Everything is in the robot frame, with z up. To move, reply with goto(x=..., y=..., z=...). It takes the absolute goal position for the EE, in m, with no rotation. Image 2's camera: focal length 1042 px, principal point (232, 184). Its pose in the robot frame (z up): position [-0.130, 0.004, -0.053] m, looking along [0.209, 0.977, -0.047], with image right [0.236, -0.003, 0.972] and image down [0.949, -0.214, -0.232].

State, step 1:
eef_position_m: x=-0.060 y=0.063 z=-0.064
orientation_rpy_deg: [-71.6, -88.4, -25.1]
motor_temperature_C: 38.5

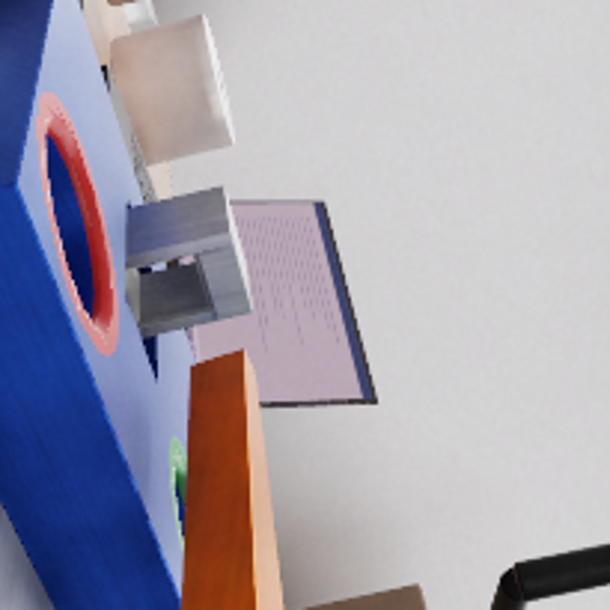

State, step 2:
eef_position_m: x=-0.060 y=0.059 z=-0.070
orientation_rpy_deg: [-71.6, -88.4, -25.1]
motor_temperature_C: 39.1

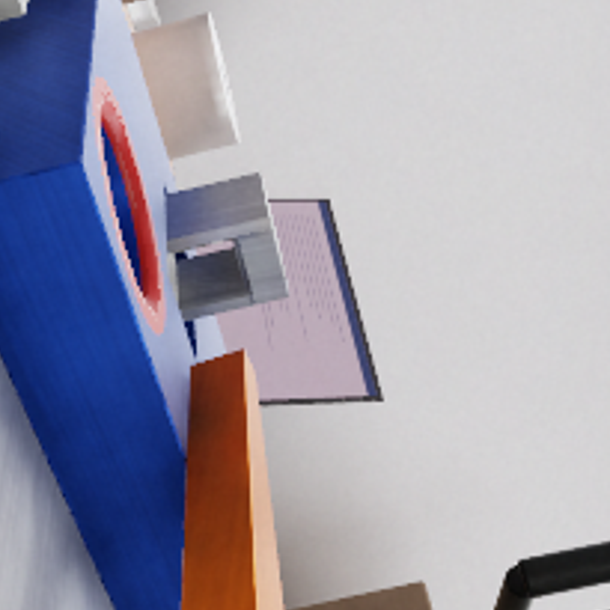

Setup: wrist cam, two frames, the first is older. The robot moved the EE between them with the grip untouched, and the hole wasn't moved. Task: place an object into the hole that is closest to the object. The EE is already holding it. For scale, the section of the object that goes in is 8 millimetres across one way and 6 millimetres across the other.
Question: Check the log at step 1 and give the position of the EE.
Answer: x=-0.060 y=0.063 z=-0.064
